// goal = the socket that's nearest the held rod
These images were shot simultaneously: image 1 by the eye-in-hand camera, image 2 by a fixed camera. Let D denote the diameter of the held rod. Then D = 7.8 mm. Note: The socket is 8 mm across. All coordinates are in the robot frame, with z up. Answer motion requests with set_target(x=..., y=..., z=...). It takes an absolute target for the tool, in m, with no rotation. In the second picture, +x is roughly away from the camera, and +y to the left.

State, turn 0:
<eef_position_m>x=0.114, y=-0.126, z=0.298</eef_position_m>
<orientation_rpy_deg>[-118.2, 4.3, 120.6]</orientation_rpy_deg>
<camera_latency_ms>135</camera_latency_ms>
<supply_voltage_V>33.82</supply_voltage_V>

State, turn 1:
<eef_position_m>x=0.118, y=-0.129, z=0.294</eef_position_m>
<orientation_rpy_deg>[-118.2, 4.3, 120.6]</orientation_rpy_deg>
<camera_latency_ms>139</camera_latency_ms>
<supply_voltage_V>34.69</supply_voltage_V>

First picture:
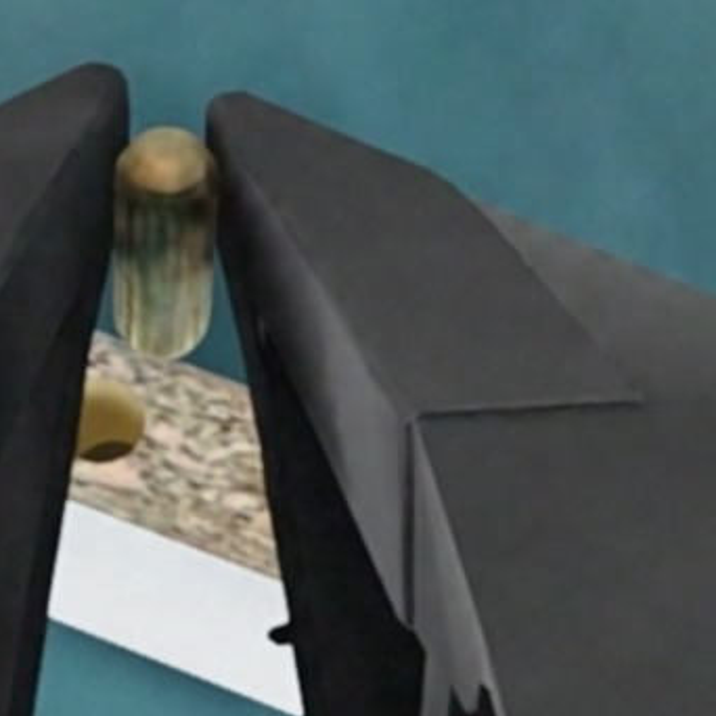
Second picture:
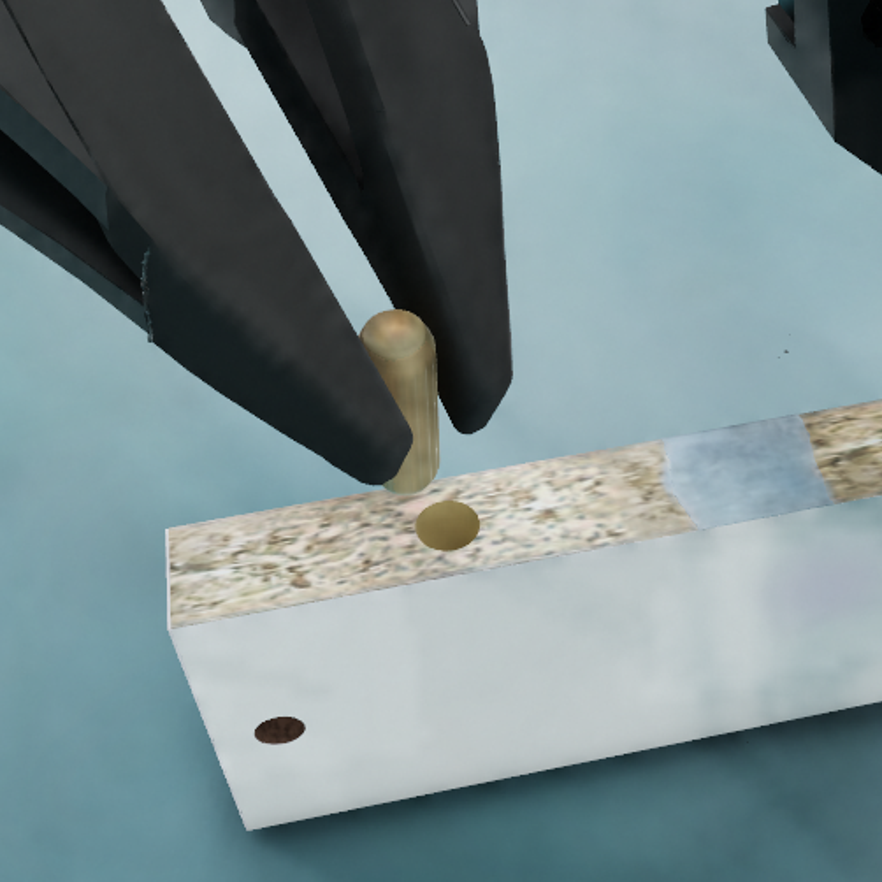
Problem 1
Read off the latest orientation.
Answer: [-118.2, 4.3, 120.6]
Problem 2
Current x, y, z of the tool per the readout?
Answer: x=0.118, y=-0.129, z=0.294
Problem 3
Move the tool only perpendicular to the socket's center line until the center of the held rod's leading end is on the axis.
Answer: set_target(x=0.123, y=-0.133, z=0.294)
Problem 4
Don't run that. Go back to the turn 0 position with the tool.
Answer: set_target(x=0.114, y=-0.126, z=0.298)
